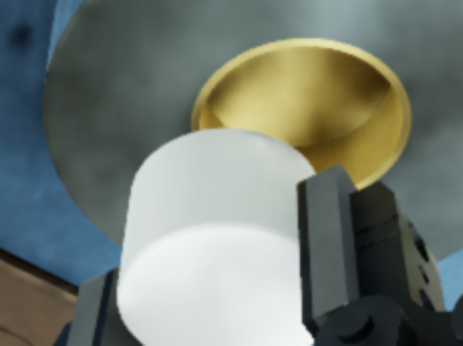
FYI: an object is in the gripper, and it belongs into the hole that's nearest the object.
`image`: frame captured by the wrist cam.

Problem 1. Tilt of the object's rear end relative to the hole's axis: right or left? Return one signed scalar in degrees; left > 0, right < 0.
0
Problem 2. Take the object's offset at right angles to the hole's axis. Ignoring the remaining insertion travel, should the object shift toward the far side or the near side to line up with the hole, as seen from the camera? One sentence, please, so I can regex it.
It should shift toward the near side.
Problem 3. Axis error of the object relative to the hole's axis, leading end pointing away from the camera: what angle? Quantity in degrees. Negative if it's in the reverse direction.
-1
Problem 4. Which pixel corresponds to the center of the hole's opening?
(300, 126)
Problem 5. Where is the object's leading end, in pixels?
(225, 196)
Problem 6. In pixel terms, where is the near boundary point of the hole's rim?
(298, 46)
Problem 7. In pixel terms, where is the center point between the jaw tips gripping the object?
(238, 288)
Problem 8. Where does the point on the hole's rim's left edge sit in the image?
(199, 131)
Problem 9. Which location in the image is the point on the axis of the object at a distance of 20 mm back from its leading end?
(227, 288)
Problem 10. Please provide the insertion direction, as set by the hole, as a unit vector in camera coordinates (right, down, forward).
[0.00, -0.67, 0.74]
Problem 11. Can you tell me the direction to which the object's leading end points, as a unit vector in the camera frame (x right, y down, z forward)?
[0.00, -0.68, 0.74]
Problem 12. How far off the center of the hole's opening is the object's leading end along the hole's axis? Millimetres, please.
13.9 mm
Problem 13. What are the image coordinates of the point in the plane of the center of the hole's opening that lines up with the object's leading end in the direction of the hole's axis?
(224, 140)
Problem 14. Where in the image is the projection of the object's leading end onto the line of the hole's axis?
(305, 182)
